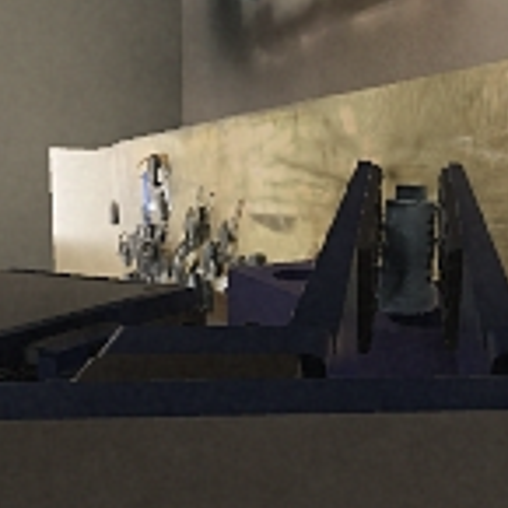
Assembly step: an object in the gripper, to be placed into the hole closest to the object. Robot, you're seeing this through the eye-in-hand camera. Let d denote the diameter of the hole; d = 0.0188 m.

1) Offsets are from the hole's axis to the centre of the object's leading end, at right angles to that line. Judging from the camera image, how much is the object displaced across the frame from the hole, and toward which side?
5.1 mm toward the left

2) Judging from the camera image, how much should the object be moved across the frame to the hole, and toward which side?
5.1 mm toward the right

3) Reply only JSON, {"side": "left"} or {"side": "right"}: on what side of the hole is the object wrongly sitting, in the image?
{"side": "left"}
